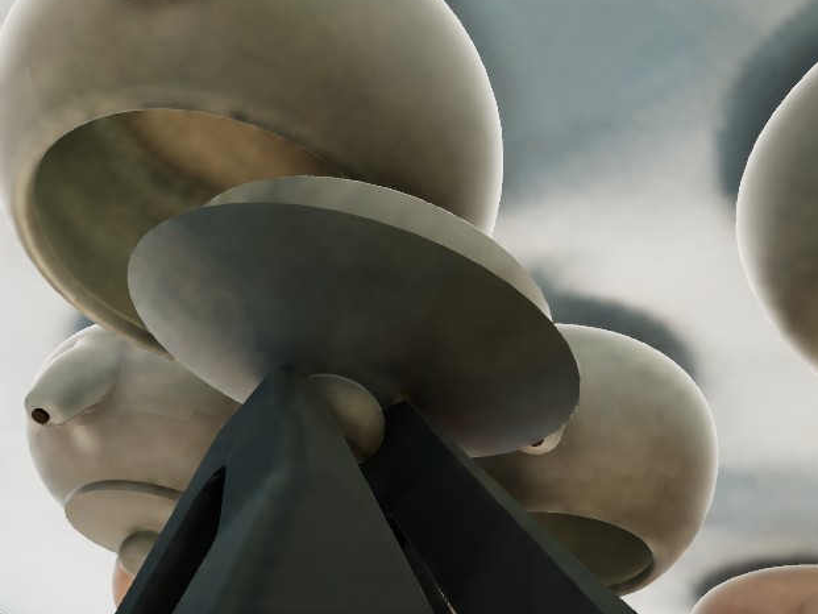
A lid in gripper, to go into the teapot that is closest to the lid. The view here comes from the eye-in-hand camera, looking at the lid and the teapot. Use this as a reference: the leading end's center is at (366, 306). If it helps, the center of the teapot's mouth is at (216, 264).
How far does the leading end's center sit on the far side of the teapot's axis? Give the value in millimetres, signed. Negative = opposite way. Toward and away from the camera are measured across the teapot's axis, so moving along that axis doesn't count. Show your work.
Leading end at (366, 306), teapot at (216, 264)
Gap along the axis ≈ 6.9 mm
Pushed straight in, it lands at (374, 270)
Its miss has a component of 43.4 px to the near side
Scale that way ≈ 4.65 px/mm
Offset = 43.4 / 4.65 = 9.3 mm
=> -9.3
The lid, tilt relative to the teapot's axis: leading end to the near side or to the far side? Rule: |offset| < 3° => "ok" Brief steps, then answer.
If it were straight, the lid would be seen about 50° from end-on
It's seen about 59° from end-on
Its tail end leans 59 - 50 = 9° to the far side, so its leading end points to the near side
=> Near side
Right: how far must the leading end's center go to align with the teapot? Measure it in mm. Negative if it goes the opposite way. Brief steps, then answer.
Leading end at (366, 306), teapot at (216, 264)
Gap along the axis ≈ 6.9 mm
Pushed straight in, it lands at (374, 270)
Its miss has a component of 152.2 px right
Scale that way ≈ 7.09 px/mm
Offset = 152.2 / 7.09 = 21.5 mm
=> -21.5
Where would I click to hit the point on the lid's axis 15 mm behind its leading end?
(334, 404)
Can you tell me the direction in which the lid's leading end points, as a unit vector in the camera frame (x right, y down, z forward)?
[0.22, -0.81, 0.55]
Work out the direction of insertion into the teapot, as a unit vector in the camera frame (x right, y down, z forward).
[0.12, -0.74, 0.66]
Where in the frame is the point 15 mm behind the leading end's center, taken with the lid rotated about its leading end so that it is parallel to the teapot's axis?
(346, 398)
